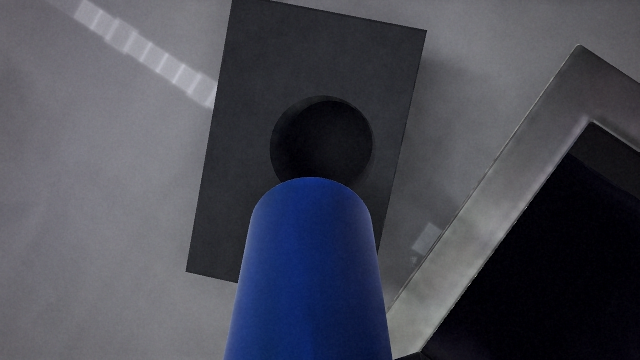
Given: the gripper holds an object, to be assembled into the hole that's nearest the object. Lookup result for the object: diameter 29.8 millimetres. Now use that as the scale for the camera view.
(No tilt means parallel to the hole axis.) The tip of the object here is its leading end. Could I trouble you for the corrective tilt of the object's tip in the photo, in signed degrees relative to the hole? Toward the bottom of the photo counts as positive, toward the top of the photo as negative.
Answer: +23.7°

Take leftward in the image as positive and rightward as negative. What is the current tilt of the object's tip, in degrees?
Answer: 4.2°

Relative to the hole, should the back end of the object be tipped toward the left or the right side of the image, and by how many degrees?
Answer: Toward the left side, 4.2 degrees

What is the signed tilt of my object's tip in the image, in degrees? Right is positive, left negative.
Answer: -4.2°

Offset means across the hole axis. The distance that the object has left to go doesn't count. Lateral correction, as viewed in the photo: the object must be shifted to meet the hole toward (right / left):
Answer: Right

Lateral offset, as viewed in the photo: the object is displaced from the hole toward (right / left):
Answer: Left

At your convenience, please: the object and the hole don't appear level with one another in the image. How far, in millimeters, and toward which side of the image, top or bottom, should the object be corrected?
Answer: Toward the top, 17.9 mm

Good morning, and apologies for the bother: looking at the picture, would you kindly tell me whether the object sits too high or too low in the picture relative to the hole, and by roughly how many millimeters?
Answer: Too low, by 17.9 mm

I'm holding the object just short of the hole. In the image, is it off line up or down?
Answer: down
